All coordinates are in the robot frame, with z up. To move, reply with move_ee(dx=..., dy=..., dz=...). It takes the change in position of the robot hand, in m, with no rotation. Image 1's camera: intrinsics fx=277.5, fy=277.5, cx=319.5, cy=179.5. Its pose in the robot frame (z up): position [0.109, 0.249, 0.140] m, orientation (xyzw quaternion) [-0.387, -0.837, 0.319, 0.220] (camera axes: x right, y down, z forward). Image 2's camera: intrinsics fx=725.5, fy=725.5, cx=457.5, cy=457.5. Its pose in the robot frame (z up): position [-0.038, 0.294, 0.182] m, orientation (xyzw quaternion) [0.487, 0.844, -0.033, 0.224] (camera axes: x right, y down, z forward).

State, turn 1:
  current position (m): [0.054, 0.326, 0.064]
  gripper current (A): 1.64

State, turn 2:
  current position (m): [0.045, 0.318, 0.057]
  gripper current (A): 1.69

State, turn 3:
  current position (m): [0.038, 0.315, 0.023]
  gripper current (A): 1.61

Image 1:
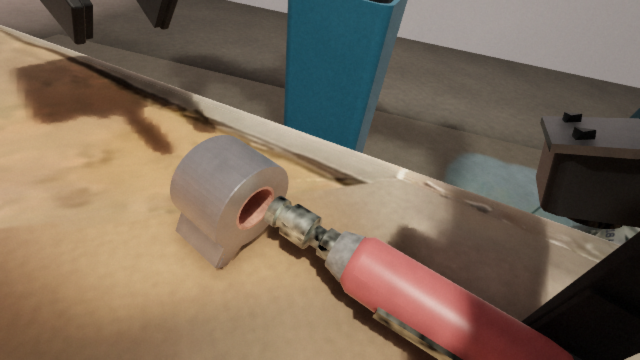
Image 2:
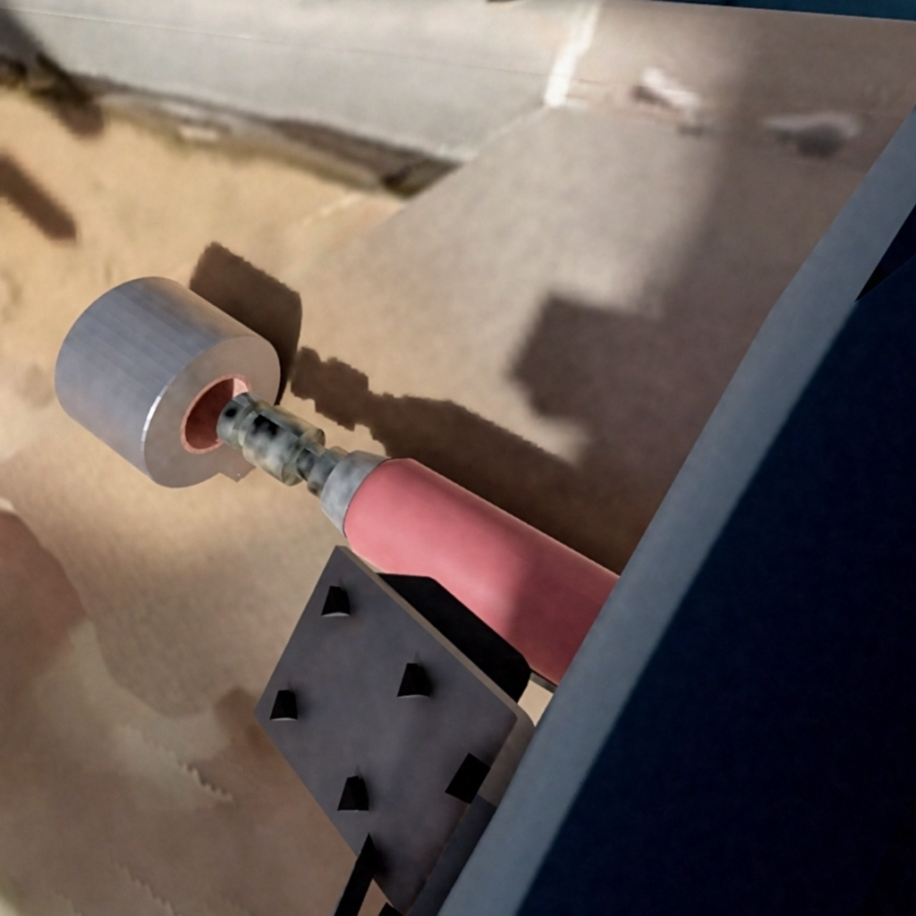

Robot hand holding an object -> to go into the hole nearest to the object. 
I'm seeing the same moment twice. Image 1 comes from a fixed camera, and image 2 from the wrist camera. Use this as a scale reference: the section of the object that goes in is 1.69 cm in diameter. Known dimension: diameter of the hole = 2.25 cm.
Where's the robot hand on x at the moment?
0.038
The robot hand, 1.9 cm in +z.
move_ee(dx=0.000, dy=0.000, dz=0.019)
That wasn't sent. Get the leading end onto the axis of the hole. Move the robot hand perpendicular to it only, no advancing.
move_ee(dx=0.004, dy=0.000, dz=-0.003)
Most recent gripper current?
1.61 A
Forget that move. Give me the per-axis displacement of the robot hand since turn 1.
[-0.016, -0.011, -0.041]
